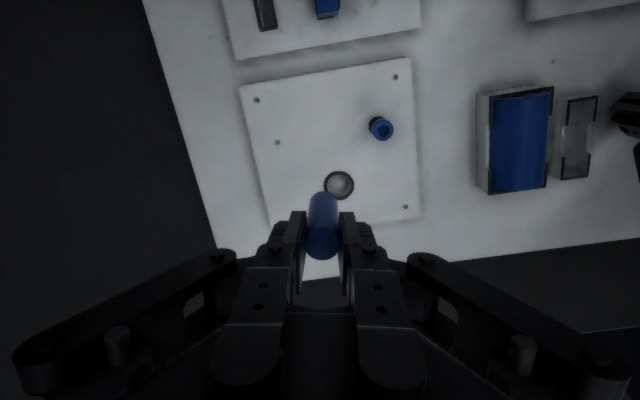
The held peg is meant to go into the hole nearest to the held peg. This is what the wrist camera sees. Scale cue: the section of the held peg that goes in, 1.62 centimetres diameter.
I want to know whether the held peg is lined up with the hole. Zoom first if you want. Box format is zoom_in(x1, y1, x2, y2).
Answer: zoom_in(230, 130, 380, 280)
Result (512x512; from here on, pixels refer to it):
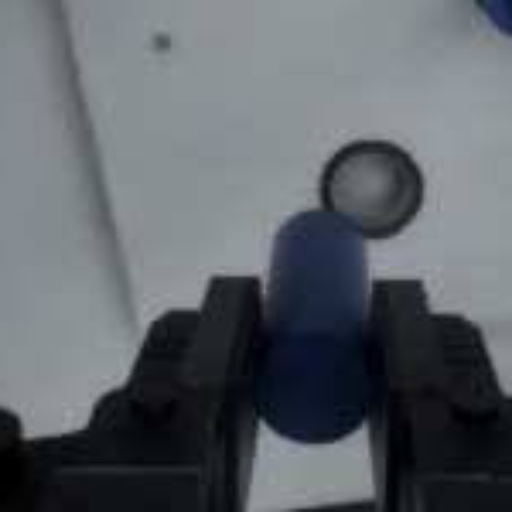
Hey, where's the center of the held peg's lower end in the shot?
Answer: (319, 253)
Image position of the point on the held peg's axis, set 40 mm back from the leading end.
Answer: (314, 356)
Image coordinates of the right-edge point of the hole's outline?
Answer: (413, 188)
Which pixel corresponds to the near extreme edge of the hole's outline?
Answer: (370, 151)
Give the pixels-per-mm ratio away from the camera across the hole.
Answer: 4.5
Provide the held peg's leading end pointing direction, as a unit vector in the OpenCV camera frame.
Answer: [0.03, -0.34, 0.94]
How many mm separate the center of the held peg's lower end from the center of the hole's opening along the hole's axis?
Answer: 48.8 mm
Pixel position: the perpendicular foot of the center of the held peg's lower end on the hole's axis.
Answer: (383, 283)
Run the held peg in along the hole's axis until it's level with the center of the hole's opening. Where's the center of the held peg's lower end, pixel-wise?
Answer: (320, 165)
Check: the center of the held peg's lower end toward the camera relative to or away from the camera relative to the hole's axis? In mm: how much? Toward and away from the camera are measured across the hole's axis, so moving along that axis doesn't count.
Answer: Toward, 6.2 mm
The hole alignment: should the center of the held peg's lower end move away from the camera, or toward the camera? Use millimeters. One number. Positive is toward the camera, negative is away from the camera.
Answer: -6.2
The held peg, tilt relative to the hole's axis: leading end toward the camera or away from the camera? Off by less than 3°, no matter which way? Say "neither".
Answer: neither
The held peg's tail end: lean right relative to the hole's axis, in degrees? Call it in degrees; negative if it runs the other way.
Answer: -1
